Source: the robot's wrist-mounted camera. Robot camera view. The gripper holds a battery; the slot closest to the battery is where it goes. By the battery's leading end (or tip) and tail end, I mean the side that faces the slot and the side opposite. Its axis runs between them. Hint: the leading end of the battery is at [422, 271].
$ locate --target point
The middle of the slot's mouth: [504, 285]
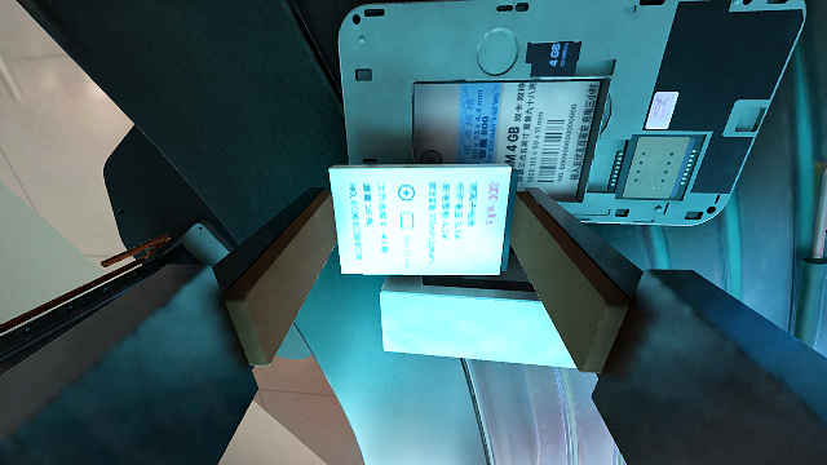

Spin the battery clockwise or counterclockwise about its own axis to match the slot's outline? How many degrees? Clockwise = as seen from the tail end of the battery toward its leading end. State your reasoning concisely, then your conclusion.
Across its leading end, its midline runs from [343, 270] to [503, 272]
Matched to the slot, that would run from [345, 267] to [505, 275]
So it's rolled about 5° counterclockwise
=> 5° clockwise
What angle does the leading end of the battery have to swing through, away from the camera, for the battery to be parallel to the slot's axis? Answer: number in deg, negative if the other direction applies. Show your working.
If it were straight, the battery would be seen about 59° from end-on
It's seen about 60° from end-on
Its tail end leans 60 - 59 = 1° away from the camera, so its leading end points towards the camera
=> +1
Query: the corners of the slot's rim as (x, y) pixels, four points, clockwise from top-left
[422, 276], [589, 285], [597, 295], [420, 285]
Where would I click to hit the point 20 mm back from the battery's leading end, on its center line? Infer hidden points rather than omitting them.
[422, 211]
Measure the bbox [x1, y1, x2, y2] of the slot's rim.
[420, 276, 597, 295]
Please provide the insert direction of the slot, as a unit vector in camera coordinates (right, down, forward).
[0.01, 0.92, 0.39]
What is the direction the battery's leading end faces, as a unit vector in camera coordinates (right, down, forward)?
[0.02, 0.92, 0.38]
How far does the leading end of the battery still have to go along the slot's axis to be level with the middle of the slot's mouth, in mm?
3.9 mm
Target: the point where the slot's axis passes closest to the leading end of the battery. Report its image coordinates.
[505, 274]
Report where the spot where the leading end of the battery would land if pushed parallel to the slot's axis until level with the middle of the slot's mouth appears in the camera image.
[422, 281]
